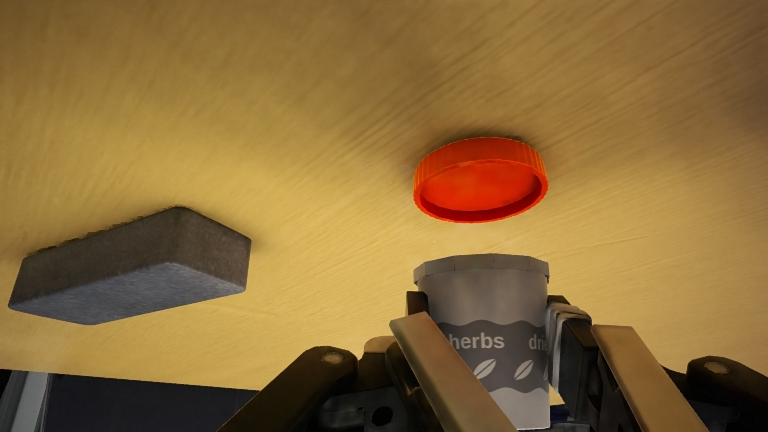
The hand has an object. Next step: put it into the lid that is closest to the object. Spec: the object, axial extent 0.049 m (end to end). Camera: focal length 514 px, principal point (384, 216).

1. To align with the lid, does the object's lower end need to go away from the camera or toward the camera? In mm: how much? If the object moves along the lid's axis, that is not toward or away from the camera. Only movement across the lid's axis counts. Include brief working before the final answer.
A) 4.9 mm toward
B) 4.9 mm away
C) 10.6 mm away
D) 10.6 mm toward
Leading end at (480, 270), lid at (479, 195)
Gap along the axis ≈ 34.5 mm
Pushed straight in, it lands at (472, 182)
Its miss has a component of 13.4 px toward the camera
Scale that way ≈ 1.26 px/mm
Offset = 13.4 / 1.26 = 10.6 mm
Answer: C
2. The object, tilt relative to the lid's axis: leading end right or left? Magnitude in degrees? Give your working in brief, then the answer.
Leading end at (480, 270)
30 mm back along its center line: (485, 361)
If it were straight, that would be at (488, 359)
The difference has a component of 3.3 px left
At about 3.18 px/mm, that's 3.3 / 3.18 = 1.0 mm
Its back end leans asin(1.0 / 30) = 2° that way, so its leading end points right
Answer: right, 2°
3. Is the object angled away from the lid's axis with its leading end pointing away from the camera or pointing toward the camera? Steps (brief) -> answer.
Leading end at (480, 270)
30 mm back along its center line: (485, 361)
If it were straight, that would be at (488, 359)
The difference has a component of 2.1 px away from the camera
At about 0.59 px/mm, that's 2.1 / 0.59 = 3.6 mm
Its back end leans asin(3.6 / 30) = 7° that way, so its leading end points toward the camera
Answer: toward
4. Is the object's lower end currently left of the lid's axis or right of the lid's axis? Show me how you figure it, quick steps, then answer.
Leading end at (480, 270), lid at (479, 195)
Gap along the axis ≈ 34.5 mm
Pushed straight in, it lands at (472, 182)
Its miss has a component of 6.2 px left
Scale that way ≈ 2.67 px/mm
Offset = 6.2 / 2.67 = 2.3 mm
Answer: left
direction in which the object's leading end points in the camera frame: [0.01, -0.95, 0.33]
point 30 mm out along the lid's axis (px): (486, 267)
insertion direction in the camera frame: [0.00, -0.90, 0.44]
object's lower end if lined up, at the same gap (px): (488, 279)
